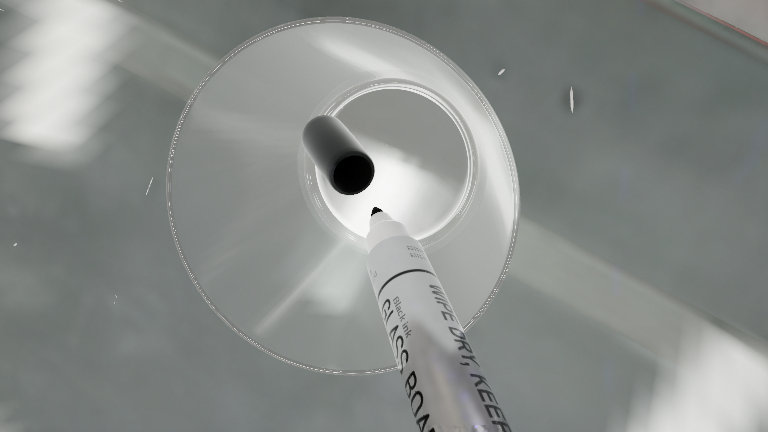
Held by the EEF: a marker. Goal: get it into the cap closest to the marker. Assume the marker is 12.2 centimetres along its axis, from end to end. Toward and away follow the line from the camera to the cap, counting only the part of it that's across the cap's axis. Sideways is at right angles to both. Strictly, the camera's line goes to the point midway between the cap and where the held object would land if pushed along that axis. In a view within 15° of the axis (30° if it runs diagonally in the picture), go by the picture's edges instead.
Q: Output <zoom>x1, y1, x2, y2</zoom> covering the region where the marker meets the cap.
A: <zoom>310, 130, 450, 270</zoom>
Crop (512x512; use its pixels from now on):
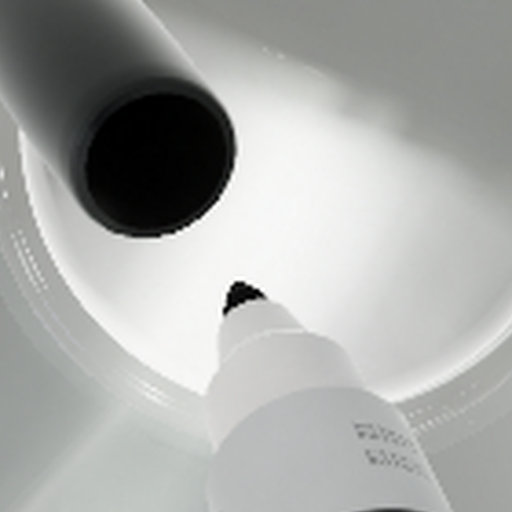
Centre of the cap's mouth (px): (157, 162)
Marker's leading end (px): (238, 287)
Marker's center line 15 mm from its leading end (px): (281, 395)
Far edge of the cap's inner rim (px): (195, 212)
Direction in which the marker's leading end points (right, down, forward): [-0.24, -0.56, 0.79]
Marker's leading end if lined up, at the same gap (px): (219, 243)
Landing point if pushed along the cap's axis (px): (175, 204)
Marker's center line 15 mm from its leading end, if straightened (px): (306, 378)

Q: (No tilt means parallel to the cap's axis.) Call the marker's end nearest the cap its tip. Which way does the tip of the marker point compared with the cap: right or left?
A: Right

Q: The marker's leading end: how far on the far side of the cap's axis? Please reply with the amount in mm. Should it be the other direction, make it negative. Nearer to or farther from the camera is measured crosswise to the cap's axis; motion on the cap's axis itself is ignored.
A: +5

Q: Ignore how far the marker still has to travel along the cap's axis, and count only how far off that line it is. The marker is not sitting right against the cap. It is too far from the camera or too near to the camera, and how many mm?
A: Too far from the camera, by 5 mm.
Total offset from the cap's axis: 5 mm
